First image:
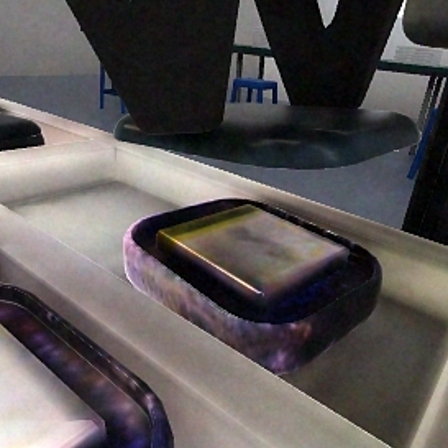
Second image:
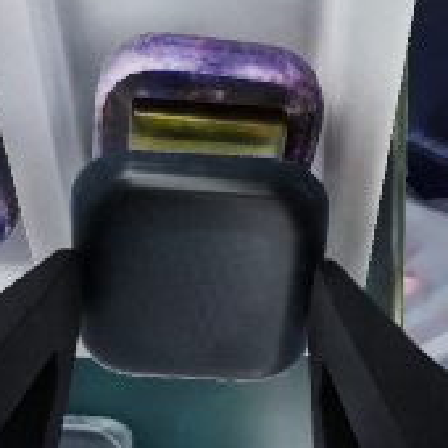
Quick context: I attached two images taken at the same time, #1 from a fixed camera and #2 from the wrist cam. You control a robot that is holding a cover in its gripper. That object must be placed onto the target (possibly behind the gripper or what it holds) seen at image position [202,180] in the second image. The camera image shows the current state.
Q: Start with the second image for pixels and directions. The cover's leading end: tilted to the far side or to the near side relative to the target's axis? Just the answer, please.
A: Far side
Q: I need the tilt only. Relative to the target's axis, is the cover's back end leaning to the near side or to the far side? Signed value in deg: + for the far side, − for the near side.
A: -6
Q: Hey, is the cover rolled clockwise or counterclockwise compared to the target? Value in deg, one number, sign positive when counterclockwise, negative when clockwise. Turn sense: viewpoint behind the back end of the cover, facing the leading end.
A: 3
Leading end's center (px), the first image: (263, 136)
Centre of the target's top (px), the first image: (253, 237)
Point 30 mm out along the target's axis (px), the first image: (268, 68)
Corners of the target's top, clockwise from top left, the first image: (152, 228), (248, 200), (353, 245), (262, 295)
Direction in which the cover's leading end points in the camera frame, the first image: [0.00, 0.90, 0.44]
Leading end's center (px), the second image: (197, 271)
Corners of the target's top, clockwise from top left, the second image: (128, 111), (290, 125), (267, 241), (125, 230)
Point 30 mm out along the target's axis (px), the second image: (192, 332)
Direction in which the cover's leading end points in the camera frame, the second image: [0.01, -0.50, 0.87]
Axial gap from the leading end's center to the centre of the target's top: 19 mm
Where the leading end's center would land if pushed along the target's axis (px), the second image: (203, 181)
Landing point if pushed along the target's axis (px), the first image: (254, 237)
